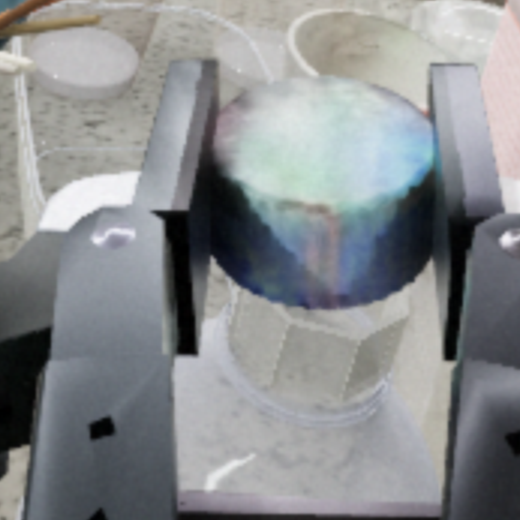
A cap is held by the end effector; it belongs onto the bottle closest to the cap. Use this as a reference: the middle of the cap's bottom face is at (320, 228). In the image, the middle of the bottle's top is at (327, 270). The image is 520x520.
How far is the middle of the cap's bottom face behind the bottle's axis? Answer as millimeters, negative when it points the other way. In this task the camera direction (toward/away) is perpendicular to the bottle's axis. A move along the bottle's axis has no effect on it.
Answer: -10.8

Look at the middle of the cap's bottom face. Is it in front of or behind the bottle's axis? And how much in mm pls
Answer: 10.8 mm in front

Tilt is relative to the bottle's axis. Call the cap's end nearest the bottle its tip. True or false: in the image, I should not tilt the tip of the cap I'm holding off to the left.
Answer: False

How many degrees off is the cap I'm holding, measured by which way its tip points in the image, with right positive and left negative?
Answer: 13°

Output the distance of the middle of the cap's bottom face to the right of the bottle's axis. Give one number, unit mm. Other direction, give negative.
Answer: -2.8

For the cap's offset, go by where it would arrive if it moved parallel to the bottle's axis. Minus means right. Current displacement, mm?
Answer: 2.8 mm
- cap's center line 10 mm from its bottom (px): (321, 170)
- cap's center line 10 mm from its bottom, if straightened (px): (337, 172)
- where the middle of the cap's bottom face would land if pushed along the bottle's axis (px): (296, 310)
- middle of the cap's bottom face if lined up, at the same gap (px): (351, 192)
